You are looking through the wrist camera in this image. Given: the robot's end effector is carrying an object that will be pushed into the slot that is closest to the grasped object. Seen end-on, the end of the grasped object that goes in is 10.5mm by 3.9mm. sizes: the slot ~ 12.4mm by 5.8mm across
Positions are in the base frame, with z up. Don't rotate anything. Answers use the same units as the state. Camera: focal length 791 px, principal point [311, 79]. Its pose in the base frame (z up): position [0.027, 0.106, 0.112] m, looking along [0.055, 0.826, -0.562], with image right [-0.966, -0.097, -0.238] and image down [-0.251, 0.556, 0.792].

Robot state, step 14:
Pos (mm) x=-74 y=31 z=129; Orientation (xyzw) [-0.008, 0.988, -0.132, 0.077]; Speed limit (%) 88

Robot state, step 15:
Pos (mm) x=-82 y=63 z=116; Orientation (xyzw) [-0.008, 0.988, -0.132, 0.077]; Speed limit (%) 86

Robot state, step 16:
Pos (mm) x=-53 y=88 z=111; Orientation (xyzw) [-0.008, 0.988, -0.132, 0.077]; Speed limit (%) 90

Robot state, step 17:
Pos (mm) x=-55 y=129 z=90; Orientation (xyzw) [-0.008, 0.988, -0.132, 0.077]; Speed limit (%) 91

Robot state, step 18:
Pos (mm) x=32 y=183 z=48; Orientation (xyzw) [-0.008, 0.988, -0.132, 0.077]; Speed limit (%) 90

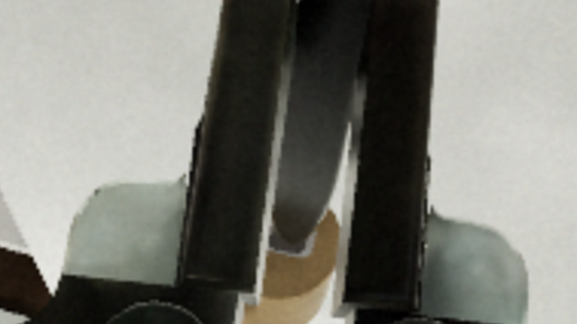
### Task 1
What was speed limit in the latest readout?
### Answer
90%
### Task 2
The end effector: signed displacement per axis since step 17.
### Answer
x=87 y=54 z=-42
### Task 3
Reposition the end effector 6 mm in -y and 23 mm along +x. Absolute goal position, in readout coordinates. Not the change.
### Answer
x=55 y=177 z=48
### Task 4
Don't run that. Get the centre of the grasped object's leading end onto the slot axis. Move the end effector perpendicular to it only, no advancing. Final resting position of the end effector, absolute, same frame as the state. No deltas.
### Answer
x=35 y=183 z=48
